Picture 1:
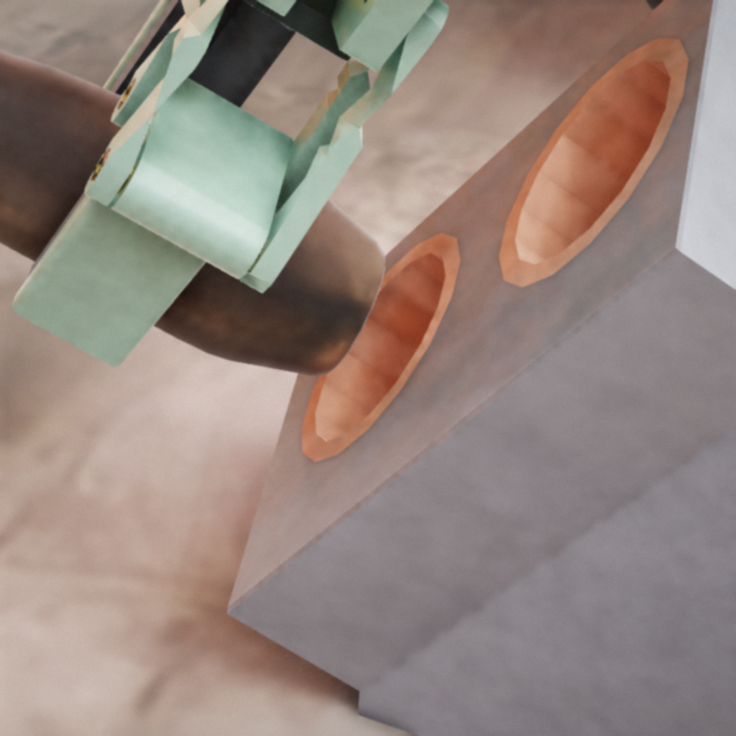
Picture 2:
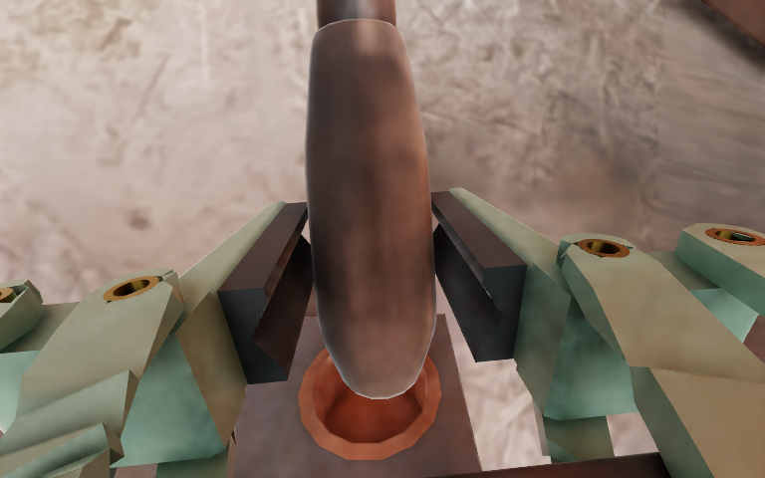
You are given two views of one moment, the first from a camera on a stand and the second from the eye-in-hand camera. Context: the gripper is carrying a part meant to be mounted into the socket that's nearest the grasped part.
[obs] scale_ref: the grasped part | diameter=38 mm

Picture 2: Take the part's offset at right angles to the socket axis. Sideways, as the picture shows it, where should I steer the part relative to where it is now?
Further left
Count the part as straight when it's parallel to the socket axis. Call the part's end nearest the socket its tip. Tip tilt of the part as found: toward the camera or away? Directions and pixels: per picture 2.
As found, the tip is tilted 9° toward the camera.
